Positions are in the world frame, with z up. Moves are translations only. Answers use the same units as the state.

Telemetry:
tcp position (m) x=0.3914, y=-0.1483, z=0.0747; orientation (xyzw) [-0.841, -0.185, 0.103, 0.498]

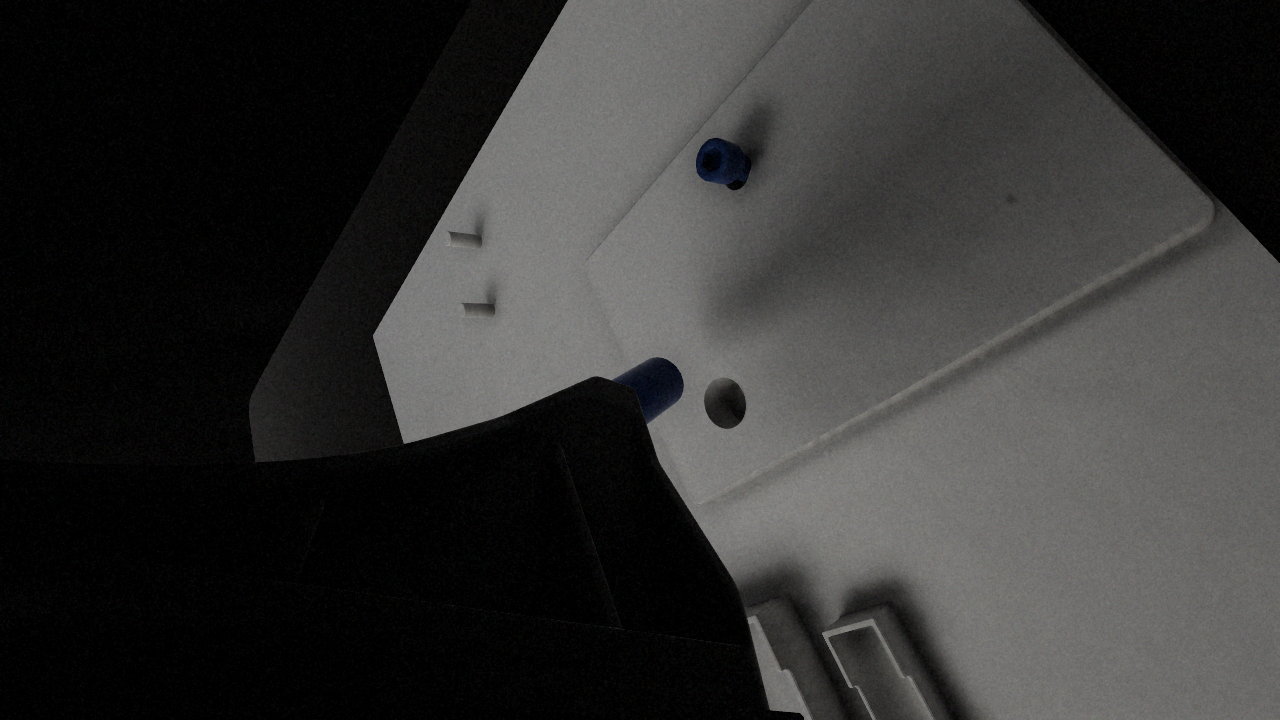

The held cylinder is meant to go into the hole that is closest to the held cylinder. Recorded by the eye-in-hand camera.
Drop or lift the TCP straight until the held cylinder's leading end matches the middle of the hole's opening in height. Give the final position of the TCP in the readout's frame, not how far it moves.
x=0.3914, y=-0.1483, z=0.0493

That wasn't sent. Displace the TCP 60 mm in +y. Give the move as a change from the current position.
x=0.0000, y=0.0600, z=0.0000
